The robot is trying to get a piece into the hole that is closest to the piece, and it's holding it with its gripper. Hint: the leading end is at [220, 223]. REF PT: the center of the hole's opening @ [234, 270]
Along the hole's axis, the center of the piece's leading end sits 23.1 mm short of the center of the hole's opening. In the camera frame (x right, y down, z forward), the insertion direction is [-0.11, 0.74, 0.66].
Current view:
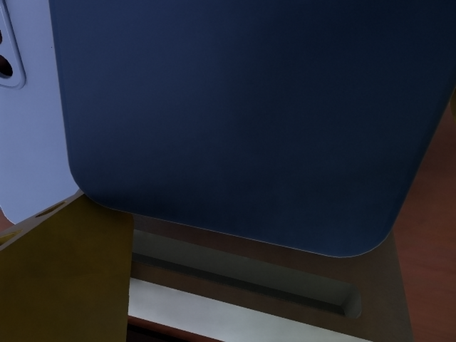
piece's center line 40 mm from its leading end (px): [243, 55]
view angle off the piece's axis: 52°
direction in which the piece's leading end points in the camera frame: [-0.12, 0.86, 0.49]
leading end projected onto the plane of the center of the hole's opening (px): [212, 274]
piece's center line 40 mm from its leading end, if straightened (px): [243, 70]
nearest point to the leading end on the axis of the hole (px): [246, 219]
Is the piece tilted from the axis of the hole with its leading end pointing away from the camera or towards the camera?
towards
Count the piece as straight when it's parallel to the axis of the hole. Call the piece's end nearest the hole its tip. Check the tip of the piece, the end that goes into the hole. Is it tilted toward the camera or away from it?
Toward the camera
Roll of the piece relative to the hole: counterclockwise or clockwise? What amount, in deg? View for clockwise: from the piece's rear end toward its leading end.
0°
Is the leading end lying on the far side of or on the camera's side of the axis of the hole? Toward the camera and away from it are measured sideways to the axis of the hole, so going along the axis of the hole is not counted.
camera's side
